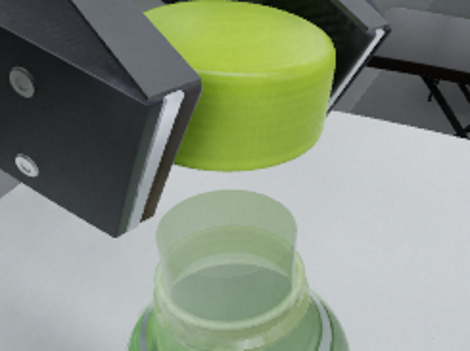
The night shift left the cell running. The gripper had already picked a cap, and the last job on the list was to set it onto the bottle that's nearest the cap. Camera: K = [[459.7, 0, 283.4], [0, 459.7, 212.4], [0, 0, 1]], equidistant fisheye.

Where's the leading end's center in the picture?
[221, 108]

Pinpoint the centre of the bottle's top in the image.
[225, 228]

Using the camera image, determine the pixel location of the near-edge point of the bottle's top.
[229, 277]

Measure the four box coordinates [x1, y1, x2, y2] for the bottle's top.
[155, 189, 296, 277]

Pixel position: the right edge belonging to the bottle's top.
[296, 223]

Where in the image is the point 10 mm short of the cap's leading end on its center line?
[225, 44]

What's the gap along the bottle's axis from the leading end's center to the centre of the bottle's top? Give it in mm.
25 mm

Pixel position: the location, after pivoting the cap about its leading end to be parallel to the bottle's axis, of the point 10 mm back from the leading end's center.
[218, 41]

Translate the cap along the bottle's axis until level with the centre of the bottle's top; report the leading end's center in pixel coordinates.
[228, 241]

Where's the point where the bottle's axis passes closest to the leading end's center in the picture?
[218, 98]

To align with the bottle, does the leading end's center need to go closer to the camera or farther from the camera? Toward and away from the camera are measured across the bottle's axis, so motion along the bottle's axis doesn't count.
farther

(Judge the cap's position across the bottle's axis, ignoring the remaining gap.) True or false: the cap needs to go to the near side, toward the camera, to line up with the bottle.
False

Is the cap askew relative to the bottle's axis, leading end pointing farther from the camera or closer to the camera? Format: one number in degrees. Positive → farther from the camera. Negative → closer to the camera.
7

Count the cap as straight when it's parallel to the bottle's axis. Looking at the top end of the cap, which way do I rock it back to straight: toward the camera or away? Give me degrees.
Away from the camera, 7°

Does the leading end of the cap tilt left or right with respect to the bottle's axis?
left
